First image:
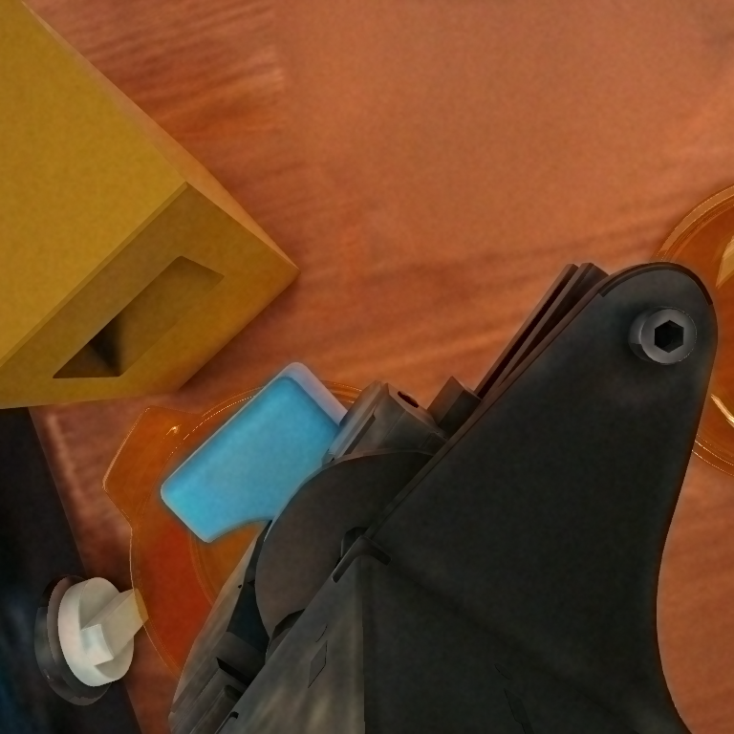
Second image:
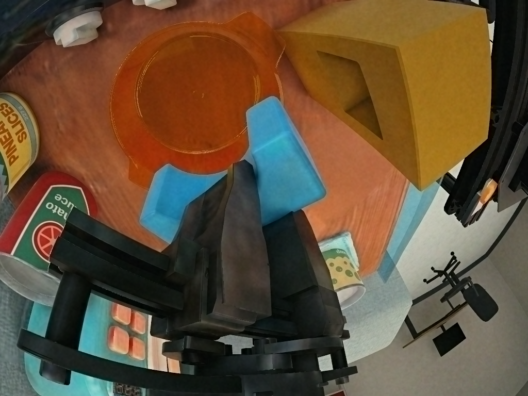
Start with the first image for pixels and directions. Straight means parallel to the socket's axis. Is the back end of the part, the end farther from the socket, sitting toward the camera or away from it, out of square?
Away from it
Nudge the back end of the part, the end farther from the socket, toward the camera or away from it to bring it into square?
Toward the camera
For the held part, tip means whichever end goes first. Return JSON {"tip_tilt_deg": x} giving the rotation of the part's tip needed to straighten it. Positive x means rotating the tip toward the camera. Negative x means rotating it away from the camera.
{"tip_tilt_deg": -8}
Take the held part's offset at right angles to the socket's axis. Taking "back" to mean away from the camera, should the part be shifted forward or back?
back
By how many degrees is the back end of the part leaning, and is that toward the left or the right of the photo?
2°, toward the right.
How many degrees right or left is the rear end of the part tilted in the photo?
2° right.
